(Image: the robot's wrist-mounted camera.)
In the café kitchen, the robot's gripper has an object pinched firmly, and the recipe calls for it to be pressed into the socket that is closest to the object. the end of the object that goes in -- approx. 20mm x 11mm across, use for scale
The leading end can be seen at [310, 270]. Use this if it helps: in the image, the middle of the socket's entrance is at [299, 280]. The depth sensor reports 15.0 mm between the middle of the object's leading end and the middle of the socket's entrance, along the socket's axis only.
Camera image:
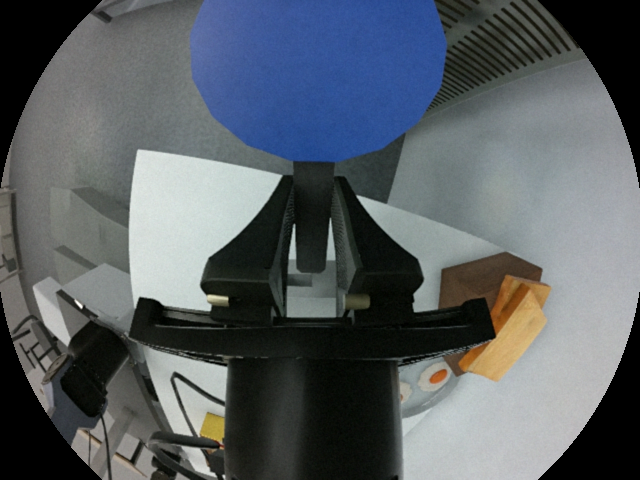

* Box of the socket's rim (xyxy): [285, 273, 313, 286]
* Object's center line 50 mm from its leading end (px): [312, 213]
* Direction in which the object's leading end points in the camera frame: [-0.04, 0.75, 0.66]
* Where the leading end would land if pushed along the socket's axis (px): [310, 282]
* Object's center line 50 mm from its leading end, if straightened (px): [313, 216]
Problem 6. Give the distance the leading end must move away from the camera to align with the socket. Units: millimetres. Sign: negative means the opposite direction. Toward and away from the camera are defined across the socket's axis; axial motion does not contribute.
2
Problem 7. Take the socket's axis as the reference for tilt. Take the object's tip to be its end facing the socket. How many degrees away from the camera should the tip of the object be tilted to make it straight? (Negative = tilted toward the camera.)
3.6°
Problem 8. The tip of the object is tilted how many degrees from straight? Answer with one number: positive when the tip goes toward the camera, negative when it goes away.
+3.6°
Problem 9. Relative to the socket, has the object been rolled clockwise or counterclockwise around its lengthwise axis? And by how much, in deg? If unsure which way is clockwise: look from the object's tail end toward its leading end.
Clockwise, 0.2°
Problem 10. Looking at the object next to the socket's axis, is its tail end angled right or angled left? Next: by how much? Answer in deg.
Left, 1.0°
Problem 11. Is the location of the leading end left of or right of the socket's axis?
Right
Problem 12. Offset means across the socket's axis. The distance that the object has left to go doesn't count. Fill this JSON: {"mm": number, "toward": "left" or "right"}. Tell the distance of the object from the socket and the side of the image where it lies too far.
{"mm": 8, "toward": "right"}
